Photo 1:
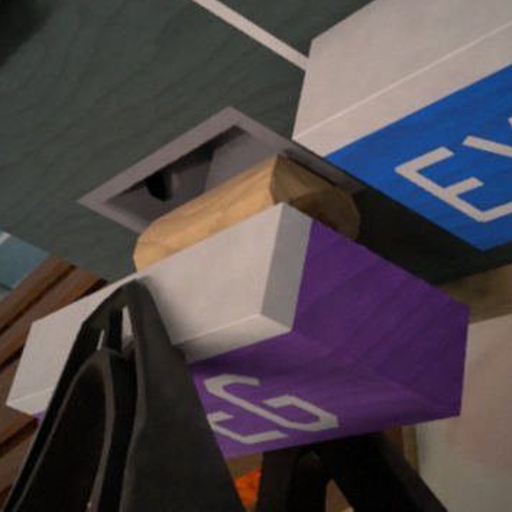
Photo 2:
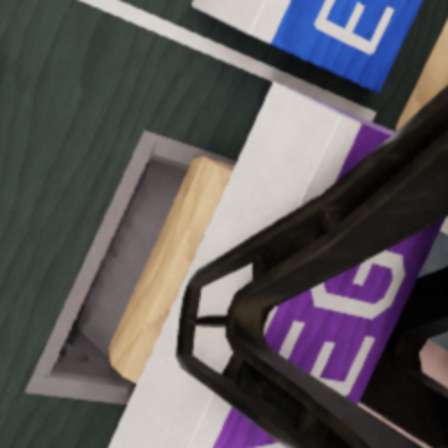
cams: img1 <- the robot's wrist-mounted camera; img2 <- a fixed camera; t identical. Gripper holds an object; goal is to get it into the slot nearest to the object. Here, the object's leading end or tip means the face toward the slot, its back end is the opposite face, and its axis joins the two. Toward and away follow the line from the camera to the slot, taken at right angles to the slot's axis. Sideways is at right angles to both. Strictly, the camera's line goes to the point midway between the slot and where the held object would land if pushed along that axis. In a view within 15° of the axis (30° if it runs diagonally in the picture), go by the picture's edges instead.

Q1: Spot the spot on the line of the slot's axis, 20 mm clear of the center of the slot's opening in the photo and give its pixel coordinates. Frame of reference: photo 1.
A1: [184, 298]

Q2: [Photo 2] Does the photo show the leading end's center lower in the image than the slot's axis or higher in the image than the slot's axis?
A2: higher

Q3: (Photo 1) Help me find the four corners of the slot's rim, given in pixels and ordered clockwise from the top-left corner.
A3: [103, 203], [234, 126], [333, 183], [191, 248]

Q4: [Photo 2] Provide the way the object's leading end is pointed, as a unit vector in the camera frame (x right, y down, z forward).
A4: [-0.60, -0.35, 0.72]

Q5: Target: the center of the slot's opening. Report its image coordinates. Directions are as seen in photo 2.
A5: [143, 276]

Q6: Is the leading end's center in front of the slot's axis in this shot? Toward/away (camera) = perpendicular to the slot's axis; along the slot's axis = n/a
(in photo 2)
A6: no

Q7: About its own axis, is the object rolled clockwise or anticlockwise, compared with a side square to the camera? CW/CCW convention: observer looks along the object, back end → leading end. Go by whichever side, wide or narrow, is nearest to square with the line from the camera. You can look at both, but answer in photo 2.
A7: anticlockwise

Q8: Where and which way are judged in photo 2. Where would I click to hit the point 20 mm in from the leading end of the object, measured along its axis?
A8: [248, 311]

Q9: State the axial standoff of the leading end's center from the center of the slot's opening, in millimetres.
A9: 2.2

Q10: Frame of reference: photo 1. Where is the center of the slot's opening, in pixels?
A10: [210, 194]

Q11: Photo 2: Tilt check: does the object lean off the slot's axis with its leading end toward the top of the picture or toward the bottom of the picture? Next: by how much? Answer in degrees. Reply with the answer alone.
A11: 0.6 degrees down

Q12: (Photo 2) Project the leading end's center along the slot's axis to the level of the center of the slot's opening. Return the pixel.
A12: [174, 256]

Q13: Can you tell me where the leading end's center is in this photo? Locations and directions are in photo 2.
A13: [181, 261]

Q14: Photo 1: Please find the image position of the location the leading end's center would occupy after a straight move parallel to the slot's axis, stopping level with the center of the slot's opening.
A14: [248, 198]

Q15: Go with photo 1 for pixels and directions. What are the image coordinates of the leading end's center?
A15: [246, 208]

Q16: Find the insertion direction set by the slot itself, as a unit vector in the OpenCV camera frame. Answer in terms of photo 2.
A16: [-0.60, -0.36, 0.71]

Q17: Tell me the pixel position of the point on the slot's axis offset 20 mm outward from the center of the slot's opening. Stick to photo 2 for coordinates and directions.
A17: [209, 329]

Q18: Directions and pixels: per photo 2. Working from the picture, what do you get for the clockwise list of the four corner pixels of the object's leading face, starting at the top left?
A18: [192, 153], [255, 174], [171, 361], [104, 351]

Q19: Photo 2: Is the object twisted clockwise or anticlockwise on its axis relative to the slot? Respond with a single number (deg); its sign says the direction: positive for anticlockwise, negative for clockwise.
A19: 0.2

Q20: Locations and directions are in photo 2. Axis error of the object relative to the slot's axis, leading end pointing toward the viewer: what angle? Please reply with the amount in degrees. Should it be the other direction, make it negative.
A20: -0.9

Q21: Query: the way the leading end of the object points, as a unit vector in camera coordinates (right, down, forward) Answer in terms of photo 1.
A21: [0.22, -0.83, 0.51]
